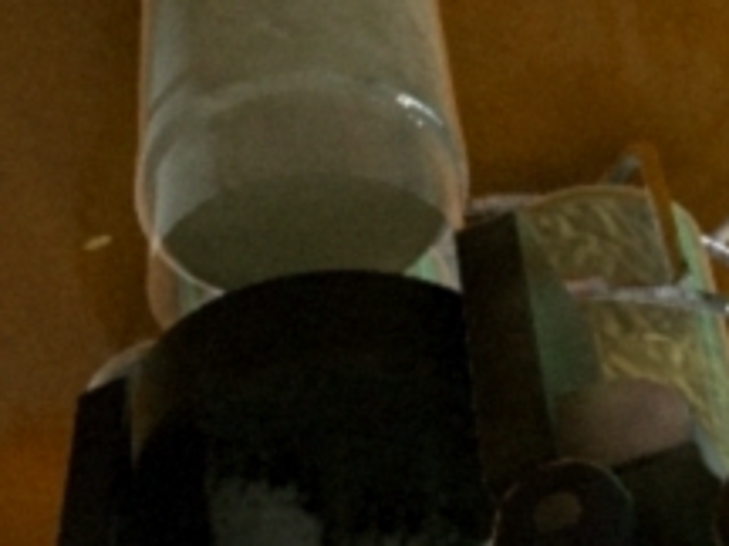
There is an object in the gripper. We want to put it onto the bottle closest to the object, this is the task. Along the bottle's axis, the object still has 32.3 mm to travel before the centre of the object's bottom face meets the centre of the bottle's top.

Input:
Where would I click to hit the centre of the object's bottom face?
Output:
(328, 397)

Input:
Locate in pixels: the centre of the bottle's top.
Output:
(302, 211)

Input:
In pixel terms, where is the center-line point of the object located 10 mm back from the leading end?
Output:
(335, 469)

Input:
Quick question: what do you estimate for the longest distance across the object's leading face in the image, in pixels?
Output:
395 px

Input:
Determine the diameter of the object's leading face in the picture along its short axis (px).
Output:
235 px

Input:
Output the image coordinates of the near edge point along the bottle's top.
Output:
(294, 104)

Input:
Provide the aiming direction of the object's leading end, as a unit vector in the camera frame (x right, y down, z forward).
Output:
[-0.01, -0.75, 0.66]

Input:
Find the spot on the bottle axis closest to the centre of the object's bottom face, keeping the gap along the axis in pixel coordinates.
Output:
(316, 412)

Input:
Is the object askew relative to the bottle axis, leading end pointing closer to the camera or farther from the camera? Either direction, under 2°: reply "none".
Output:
none

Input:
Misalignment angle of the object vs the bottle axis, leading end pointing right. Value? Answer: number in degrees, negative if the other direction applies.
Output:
-1

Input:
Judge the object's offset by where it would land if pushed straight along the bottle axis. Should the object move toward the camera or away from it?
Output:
away

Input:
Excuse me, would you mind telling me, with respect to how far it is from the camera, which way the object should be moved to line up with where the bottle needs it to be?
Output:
Farther from the camera
